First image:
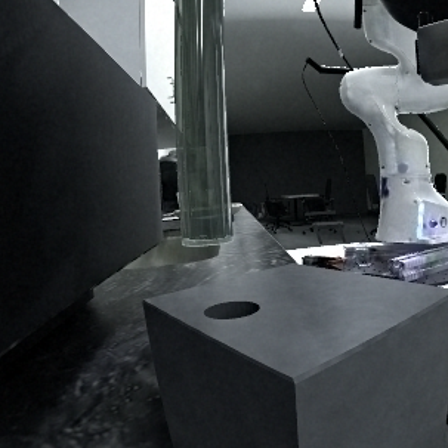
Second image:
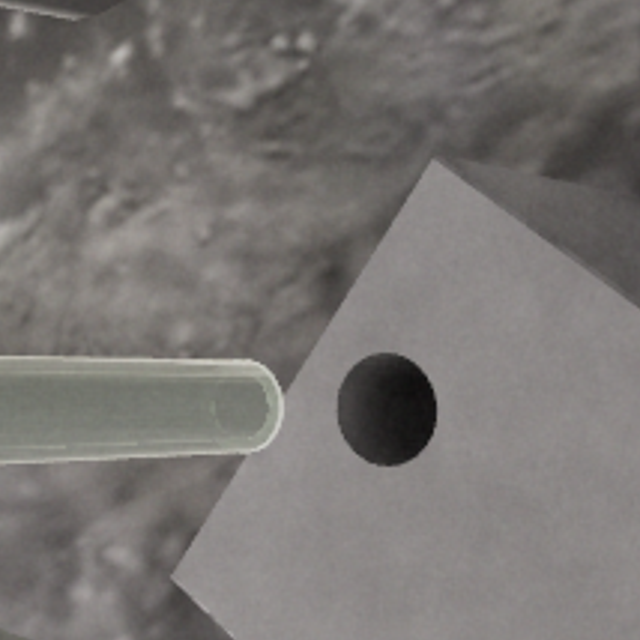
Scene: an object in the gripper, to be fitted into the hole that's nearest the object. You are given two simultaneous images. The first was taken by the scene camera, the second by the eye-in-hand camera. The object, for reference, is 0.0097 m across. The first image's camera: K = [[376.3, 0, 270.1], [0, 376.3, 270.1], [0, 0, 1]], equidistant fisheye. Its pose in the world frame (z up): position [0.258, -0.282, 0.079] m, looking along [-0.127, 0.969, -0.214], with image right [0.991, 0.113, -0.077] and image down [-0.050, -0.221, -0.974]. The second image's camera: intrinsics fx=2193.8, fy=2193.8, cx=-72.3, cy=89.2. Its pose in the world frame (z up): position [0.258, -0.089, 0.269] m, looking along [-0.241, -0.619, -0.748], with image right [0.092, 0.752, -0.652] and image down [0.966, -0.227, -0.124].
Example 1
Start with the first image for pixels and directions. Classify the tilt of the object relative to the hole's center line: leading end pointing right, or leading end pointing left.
Left
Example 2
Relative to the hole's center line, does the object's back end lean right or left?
Right
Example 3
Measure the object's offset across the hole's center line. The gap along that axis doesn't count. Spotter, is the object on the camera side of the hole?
Yes
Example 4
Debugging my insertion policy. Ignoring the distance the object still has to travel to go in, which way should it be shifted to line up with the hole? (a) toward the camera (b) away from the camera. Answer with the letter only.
b
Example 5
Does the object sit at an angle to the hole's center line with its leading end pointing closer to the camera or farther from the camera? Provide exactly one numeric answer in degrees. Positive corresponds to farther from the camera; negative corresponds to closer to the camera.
0
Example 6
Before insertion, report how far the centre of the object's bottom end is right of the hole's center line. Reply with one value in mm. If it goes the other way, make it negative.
-3.3
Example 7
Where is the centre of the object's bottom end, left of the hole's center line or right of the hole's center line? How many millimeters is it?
Left, 3.3 mm
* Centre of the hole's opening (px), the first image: [231, 309]
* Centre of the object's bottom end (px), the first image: [207, 242]
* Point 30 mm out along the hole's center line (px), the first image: [217, 168]
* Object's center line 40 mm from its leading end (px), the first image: [199, 37]
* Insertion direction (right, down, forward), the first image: [0.08, 0.97, 0.21]
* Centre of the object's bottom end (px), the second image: [243, 405]
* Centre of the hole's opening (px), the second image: [386, 409]
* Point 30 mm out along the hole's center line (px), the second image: [234, 404]
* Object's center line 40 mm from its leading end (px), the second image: [13, 409]
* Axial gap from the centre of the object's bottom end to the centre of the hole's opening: 15.9 mm
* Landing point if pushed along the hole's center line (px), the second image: [321, 408]
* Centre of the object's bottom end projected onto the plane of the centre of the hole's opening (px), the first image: [217, 322]
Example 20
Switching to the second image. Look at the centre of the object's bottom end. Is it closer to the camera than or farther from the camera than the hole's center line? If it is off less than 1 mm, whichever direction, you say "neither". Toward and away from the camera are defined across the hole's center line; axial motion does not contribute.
Farther
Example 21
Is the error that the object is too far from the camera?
Yes
